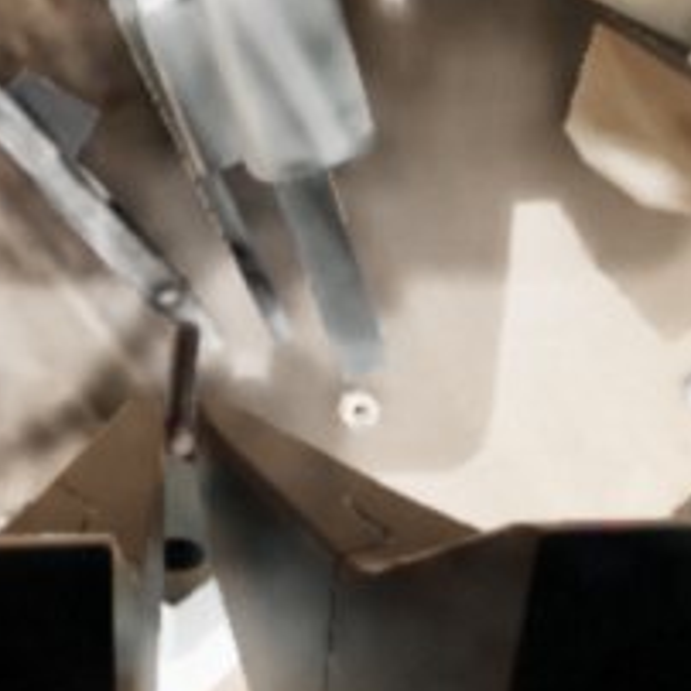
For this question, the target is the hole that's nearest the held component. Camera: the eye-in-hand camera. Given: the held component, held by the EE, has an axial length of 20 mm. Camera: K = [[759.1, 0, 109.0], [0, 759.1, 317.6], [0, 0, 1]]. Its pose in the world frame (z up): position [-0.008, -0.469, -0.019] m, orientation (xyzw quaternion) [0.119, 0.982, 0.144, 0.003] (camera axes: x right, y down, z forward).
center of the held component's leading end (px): (174,444)
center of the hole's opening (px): (175,554)
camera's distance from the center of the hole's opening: 12.4 cm
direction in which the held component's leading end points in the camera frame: [-0.04, 0.86, 0.51]
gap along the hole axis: 19.6 mm
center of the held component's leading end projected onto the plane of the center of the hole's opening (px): (173,560)
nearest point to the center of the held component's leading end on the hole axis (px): (176,438)
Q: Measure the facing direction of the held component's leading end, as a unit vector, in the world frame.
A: [0.26, 0.93, -0.25]
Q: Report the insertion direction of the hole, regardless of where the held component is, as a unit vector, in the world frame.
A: [0.22, 0.98, 0.00]
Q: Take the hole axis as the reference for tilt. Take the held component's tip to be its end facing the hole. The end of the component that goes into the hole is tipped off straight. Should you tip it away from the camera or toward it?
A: toward
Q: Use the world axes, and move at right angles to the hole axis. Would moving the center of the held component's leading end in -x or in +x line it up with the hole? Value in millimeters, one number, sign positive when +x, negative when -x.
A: -0.5
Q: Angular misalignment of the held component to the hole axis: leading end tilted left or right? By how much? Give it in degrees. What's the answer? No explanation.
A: 4° left
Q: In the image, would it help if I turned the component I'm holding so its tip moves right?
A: Yes
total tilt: 15°
